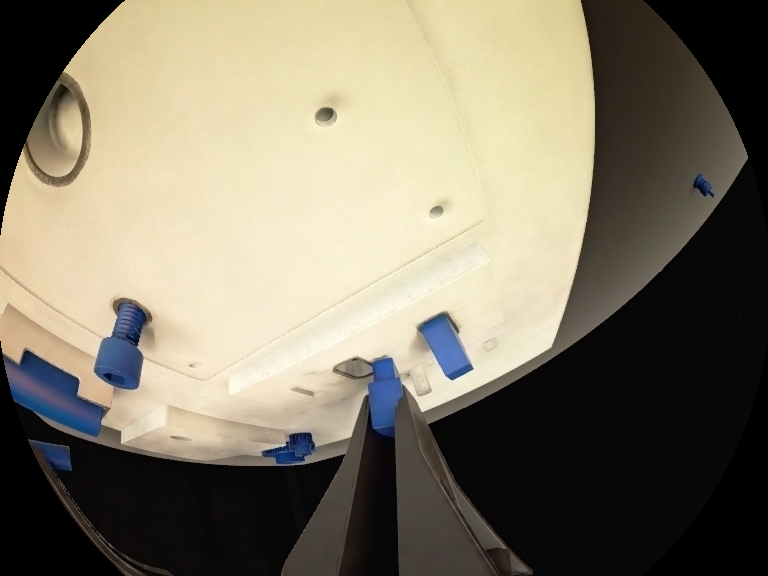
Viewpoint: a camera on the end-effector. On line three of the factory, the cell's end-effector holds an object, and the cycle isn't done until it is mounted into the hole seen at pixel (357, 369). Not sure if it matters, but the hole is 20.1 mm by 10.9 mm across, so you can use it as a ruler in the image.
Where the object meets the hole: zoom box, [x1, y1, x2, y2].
[280, 300, 450, 470]
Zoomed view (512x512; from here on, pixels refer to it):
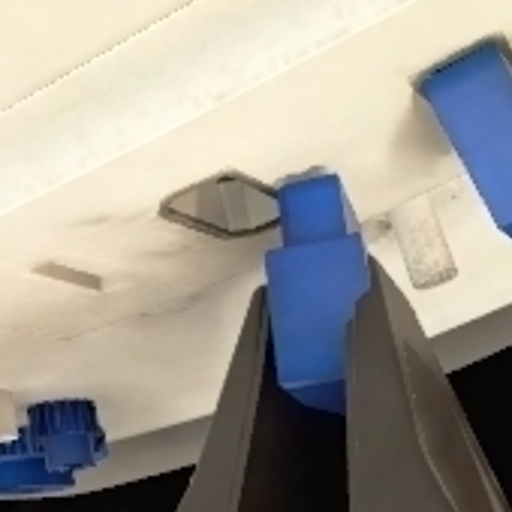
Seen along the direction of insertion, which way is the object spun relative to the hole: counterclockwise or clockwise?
It's spun clockwise.
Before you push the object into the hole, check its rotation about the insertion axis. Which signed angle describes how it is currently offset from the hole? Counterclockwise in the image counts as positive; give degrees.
-16°
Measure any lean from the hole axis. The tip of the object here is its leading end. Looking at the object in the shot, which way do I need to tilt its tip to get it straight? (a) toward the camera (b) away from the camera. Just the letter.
a
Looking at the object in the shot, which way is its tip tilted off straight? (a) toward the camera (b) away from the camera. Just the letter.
b
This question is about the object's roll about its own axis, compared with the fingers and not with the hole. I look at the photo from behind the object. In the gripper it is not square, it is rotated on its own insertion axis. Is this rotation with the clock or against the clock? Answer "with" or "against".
with
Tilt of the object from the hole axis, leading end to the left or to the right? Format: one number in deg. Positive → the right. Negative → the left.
+7
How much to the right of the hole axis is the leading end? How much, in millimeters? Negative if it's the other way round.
+11.2
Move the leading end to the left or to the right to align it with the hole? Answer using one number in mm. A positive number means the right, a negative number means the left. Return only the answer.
-11.2
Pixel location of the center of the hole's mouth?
(233, 209)
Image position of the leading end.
(319, 207)
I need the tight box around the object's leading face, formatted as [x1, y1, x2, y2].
[273, 172, 361, 238]
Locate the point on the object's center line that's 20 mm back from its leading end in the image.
(341, 351)
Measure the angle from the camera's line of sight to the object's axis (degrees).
64 deg
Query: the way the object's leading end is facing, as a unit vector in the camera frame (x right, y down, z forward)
[-0.13, -0.72, 0.69]
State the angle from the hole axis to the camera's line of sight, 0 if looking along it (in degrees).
68 deg
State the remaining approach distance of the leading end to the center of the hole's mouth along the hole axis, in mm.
3.1 mm
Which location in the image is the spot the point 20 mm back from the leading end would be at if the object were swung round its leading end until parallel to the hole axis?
(362, 349)
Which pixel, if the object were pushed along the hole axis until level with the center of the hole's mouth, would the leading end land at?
(313, 187)
